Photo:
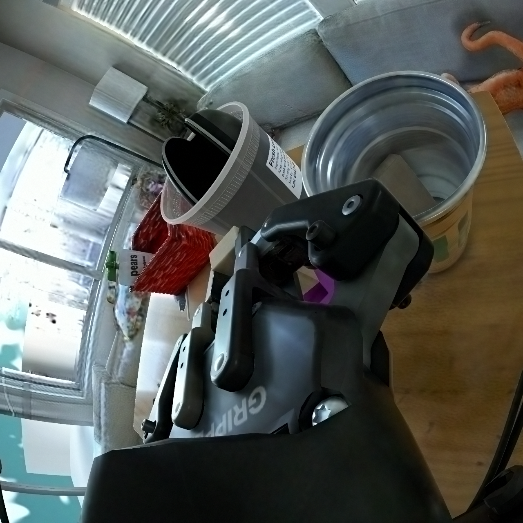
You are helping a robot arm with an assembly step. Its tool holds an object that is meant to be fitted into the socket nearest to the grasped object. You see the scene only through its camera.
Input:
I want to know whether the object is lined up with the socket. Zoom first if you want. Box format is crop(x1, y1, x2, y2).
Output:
crop(220, 190, 390, 360)
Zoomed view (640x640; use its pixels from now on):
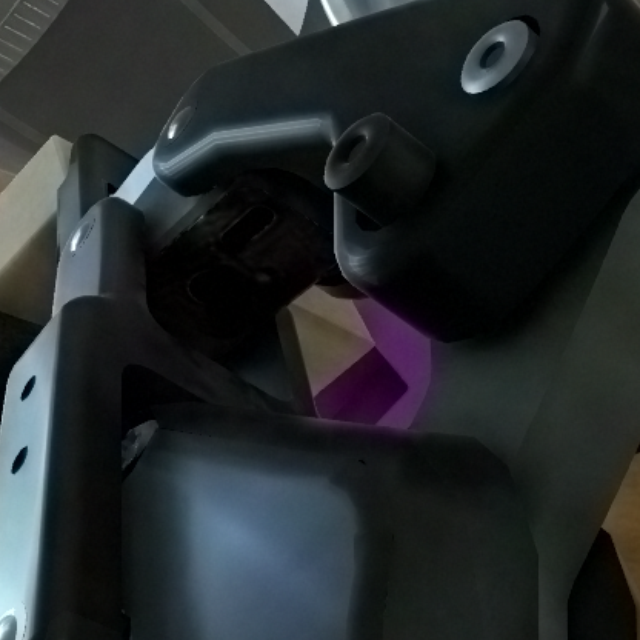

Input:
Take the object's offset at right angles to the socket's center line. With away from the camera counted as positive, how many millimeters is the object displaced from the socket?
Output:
-7.2 mm

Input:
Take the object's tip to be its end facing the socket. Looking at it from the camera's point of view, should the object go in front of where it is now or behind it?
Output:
behind

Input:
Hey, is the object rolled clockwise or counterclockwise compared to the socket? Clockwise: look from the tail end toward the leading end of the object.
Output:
Clockwise

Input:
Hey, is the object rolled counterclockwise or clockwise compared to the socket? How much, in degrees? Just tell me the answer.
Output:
Clockwise, 10°

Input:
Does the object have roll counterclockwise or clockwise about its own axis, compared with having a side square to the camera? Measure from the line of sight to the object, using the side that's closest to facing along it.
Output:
Clockwise

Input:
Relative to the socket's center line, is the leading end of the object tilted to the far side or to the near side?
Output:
Near side

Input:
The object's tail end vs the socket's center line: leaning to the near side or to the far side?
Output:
Far side

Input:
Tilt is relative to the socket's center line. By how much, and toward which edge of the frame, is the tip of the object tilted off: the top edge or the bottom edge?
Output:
2° toward the bottom edge

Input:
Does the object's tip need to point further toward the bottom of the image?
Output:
No

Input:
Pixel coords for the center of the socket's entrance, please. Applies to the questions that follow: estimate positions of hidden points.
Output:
[348, 406]

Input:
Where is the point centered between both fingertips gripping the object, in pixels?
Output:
[80, 250]

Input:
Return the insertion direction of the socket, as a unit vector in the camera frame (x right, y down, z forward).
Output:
[0.67, 0.29, 0.68]

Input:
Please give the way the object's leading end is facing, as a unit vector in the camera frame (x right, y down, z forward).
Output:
[0.71, 0.33, 0.63]

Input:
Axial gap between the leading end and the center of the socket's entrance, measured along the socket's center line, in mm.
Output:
27.8 mm

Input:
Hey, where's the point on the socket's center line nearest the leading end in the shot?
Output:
[276, 381]

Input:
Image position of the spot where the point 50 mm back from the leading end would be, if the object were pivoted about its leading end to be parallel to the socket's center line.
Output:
[144, 287]

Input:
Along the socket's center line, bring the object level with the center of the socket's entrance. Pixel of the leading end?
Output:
[385, 385]
